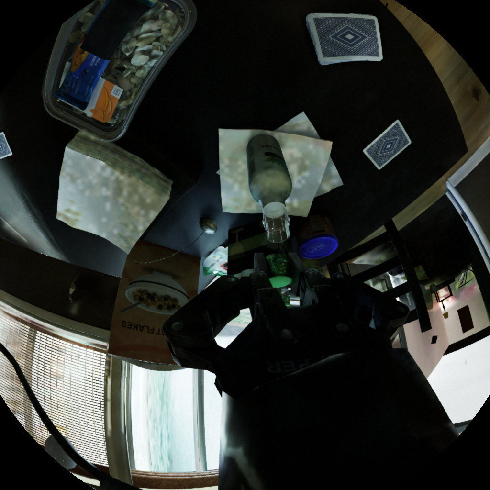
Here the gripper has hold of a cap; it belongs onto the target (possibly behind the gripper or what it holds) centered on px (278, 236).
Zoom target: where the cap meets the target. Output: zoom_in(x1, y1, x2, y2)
zoom_in(240, 220, 340, 320)
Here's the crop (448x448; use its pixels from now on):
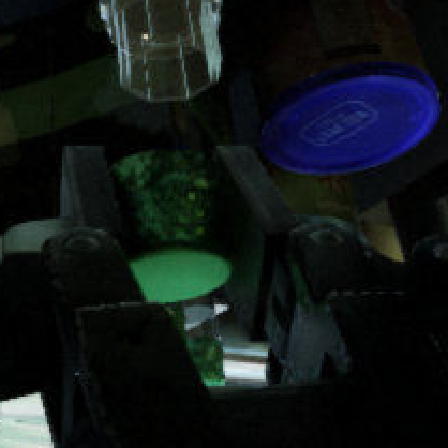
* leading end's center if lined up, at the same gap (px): (184, 164)

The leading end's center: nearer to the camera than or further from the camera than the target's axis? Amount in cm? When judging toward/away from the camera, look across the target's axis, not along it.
0.62 cm further

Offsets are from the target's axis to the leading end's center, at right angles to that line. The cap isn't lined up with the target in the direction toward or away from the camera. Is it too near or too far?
Too far

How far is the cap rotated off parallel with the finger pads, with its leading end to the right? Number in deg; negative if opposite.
-1

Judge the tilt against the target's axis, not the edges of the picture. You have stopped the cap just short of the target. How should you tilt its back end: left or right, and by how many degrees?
Left, 2°

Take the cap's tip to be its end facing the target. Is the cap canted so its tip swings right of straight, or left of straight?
Left
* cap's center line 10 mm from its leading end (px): (164, 230)
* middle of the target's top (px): (172, 73)
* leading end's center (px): (157, 184)
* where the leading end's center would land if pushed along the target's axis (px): (147, 94)

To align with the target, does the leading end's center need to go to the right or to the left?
right

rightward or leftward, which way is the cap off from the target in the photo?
leftward
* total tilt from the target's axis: 3 degrees
